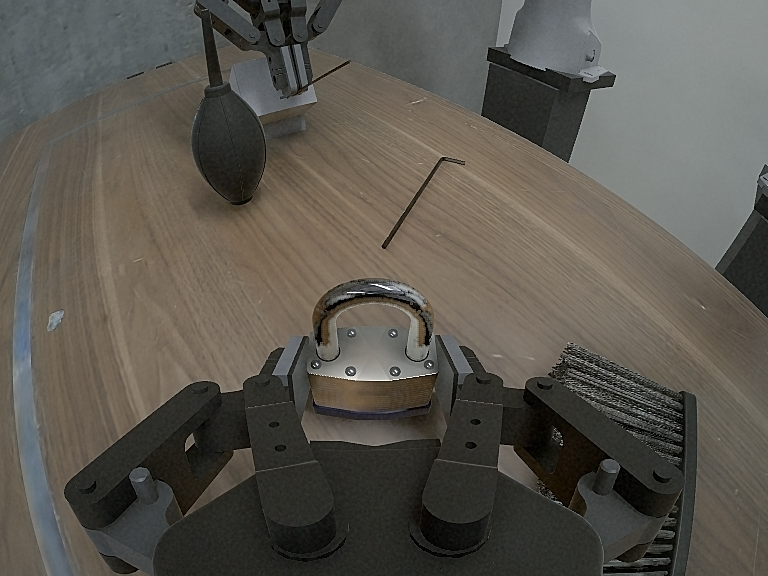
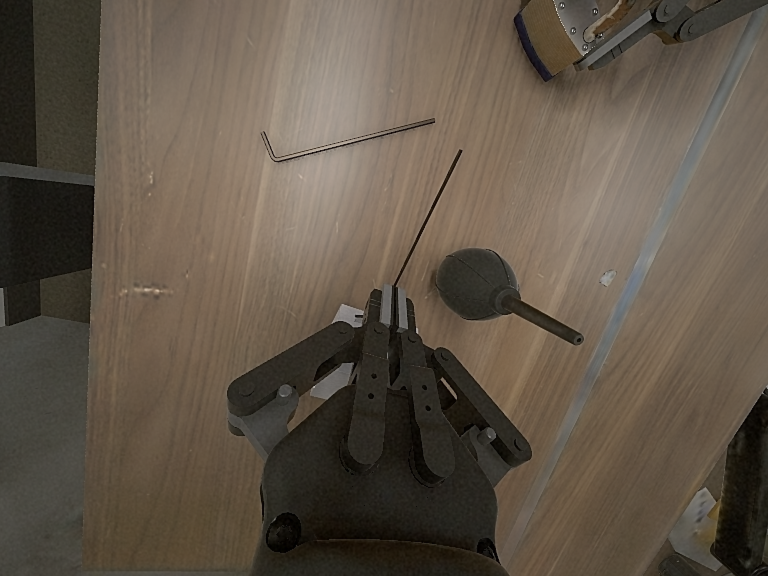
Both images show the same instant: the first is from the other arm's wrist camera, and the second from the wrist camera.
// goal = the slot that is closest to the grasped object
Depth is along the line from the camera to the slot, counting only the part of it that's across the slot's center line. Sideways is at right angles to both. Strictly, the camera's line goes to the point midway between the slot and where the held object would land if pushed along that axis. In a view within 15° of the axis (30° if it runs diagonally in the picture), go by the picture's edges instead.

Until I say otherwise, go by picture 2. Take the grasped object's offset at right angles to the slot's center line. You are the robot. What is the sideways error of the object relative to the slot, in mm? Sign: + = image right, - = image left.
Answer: -3 mm
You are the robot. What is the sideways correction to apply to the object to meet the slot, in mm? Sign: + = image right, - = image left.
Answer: +3 mm
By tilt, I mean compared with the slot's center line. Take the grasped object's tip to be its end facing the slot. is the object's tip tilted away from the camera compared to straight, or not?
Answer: no
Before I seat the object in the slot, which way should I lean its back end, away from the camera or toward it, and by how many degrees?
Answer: Toward the camera, by 4.0 degrees.
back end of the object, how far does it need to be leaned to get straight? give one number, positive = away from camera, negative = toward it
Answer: -4.0°
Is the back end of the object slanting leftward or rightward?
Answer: It slants leftward.
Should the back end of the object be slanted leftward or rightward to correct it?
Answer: It should be slanted rightward.
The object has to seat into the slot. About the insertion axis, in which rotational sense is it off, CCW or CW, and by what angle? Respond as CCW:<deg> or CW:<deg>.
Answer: CCW:16.5
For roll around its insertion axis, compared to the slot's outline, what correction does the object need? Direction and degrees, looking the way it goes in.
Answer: Clockwise 16.5°
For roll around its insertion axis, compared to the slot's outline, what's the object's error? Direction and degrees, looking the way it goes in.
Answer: Counterclockwise 16.5°
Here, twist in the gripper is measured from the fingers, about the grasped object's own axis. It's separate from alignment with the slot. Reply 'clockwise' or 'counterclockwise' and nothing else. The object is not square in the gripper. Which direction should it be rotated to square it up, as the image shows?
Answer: clockwise
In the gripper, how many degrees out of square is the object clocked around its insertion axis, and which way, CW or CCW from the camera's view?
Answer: 16.6° CCW
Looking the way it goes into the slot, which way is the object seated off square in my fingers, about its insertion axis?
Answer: Counterclockwise
